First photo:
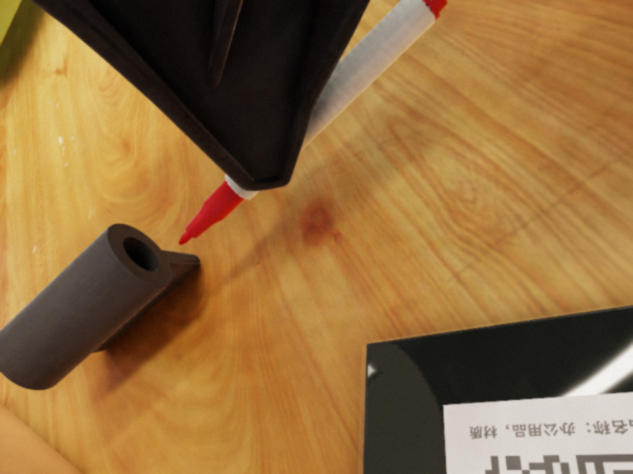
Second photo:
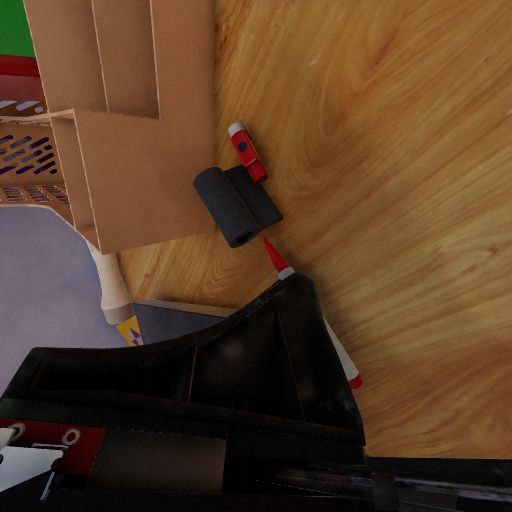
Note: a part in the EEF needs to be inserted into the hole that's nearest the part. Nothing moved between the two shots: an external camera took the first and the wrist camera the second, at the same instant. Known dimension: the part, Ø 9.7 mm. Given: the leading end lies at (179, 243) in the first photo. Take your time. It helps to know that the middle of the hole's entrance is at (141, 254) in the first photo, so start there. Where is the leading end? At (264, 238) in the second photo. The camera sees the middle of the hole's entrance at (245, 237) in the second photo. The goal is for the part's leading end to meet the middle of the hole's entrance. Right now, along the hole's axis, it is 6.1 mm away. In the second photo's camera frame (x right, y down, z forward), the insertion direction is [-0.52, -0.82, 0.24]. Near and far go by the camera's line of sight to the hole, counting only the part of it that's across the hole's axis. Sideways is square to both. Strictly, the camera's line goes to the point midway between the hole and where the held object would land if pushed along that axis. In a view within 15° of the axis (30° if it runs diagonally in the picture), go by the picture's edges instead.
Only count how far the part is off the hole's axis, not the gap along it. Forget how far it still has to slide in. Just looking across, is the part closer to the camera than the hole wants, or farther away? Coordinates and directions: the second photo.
farther away

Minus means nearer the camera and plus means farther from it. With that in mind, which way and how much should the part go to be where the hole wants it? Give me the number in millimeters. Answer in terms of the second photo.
-3.9 mm

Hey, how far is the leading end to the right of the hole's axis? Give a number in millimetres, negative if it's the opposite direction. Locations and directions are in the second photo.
+9.7

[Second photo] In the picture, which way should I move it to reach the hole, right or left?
left

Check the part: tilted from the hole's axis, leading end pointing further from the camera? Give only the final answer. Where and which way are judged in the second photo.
Yes

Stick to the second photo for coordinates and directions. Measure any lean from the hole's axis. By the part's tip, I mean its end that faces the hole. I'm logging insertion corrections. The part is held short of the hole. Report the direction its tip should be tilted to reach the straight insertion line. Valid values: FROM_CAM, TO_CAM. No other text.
TO_CAM
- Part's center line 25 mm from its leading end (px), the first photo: (239, 185)
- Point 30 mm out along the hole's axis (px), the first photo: (219, 182)
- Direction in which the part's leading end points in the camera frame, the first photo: [-0.72, 0.65, 0.22]
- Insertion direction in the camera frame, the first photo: [-0.75, 0.63, 0.20]
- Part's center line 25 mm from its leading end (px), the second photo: (285, 272)
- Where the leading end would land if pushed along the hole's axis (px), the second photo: (259, 231)
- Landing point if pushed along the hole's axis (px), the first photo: (165, 257)
